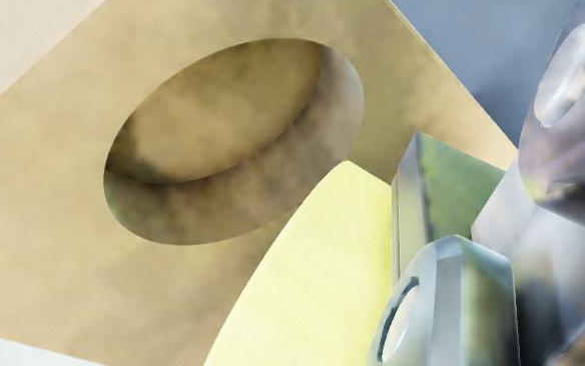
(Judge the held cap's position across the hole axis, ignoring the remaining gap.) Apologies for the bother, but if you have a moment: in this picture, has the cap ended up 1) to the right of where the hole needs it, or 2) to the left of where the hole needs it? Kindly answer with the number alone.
2

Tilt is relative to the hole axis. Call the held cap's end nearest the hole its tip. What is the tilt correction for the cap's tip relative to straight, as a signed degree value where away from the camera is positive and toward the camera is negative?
+22°

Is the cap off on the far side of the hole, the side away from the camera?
Yes

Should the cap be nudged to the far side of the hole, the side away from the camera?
No

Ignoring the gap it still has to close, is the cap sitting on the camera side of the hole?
No

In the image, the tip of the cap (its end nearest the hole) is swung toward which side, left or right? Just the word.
left

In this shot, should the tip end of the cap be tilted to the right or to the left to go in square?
It should be tilted to the right.
